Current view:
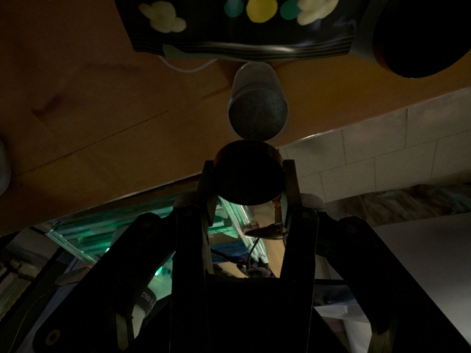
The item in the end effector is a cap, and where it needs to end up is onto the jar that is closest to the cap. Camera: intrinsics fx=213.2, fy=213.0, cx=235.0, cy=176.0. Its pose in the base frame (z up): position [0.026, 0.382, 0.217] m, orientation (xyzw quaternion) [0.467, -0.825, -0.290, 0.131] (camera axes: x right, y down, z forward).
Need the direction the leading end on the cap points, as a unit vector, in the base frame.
[0.11, -0.07, -0.99]
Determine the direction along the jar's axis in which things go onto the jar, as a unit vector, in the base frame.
[0.00, 0.00, -1.00]
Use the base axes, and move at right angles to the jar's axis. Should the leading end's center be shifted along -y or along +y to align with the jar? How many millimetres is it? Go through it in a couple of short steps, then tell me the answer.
Move right ≈ 7.1 mm, along [-0.47, -0.88, 0.00]
Move to the far side ≈ -23.8 mm, along [-0.88, 0.47, 0.00]
y: 7.1 × -0.88 + -23.8 × 0.47 = -17.4 mm
=> -y, 17.4 mm
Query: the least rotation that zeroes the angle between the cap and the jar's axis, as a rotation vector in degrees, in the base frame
[4, 6, 0]
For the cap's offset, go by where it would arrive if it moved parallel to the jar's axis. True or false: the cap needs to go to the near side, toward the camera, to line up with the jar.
True
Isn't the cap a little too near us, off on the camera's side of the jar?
No
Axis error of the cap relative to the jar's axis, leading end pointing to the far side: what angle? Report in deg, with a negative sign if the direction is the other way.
-7
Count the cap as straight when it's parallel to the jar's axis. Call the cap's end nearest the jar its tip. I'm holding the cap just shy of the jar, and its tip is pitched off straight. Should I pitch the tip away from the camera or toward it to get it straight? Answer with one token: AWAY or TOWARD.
AWAY
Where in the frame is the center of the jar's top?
(258, 117)
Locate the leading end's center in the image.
(248, 168)
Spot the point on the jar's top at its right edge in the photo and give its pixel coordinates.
(286, 115)
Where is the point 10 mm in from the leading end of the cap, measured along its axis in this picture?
(248, 179)
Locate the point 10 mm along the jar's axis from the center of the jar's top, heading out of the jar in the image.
(258, 123)
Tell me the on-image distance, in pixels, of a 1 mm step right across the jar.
1.5
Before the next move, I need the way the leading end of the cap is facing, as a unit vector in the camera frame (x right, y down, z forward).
[0.05, -0.70, 0.71]
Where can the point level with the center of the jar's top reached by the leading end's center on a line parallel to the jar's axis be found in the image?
(248, 149)
